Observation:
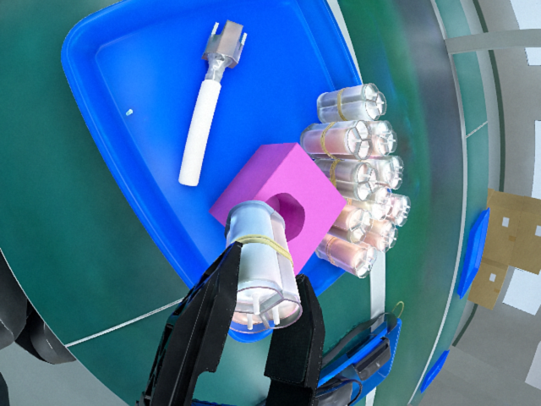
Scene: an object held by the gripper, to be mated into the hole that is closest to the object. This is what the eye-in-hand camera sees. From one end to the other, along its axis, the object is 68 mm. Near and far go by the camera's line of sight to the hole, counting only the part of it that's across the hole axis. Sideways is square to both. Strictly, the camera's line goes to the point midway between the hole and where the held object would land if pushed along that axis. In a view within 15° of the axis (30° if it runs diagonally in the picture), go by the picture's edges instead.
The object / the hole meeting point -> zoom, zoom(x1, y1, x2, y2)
zoom(100, 140, 350, 390)
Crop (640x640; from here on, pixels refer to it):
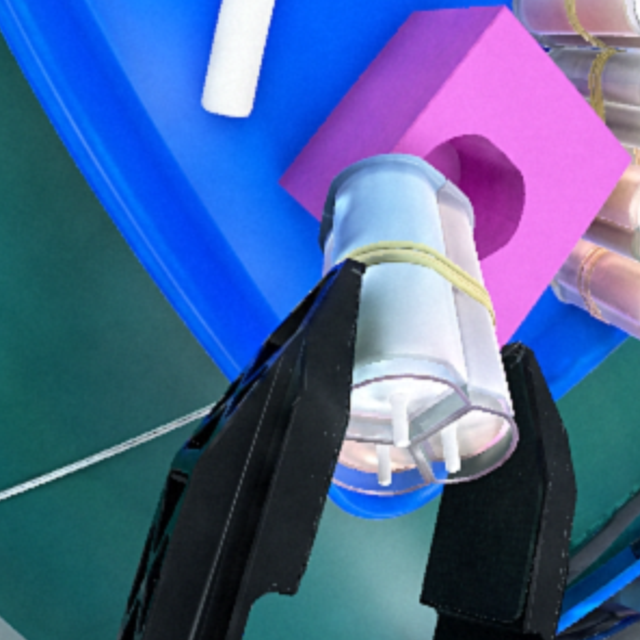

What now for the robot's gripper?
Tilt the object's rear end 25.9° up in the image and 9.1° farther from the camera, pivoting on its leading end. Shift the object 13 mm up in the image and 22 mm farther from the camera. Then push it straight in.
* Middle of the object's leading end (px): (394, 223)
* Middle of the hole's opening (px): (467, 205)
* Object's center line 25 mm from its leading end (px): (399, 291)
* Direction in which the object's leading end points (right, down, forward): [-0.10, -0.48, 0.87]
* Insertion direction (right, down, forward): [-0.47, -0.18, 0.87]
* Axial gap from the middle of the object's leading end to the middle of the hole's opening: 9 mm
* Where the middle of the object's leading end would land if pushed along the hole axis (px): (379, 213)
